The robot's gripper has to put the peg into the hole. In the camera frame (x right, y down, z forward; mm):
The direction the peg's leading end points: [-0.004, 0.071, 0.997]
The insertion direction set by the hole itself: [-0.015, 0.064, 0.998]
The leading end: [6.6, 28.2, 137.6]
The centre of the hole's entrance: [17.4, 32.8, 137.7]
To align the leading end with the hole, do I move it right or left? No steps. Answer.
right

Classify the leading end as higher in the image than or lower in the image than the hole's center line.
higher

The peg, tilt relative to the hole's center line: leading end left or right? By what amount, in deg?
1 degree right

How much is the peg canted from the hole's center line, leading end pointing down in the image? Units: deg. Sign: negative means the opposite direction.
0
